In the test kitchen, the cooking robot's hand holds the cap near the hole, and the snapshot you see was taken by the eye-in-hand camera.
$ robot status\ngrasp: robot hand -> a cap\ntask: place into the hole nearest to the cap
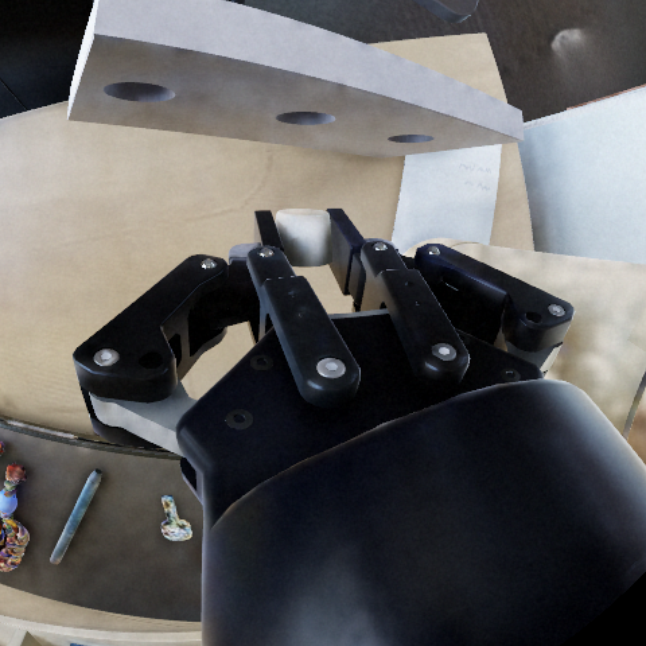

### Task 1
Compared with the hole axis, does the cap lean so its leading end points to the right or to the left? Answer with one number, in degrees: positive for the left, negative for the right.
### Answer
0.7

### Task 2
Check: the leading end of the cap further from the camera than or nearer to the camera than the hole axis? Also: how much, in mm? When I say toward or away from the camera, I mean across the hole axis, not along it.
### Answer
Unclear from this view: somewhere between 7 mm nearer and 4 mm further. A closer look or another angle would help.

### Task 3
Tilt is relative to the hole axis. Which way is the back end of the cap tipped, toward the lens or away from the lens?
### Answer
Away from the lens

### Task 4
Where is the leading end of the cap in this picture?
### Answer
(303, 211)

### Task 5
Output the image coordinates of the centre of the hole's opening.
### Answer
(305, 118)

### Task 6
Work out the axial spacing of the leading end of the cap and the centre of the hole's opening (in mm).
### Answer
39 mm

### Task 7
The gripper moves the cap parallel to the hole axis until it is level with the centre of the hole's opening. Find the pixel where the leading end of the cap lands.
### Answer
(305, 118)
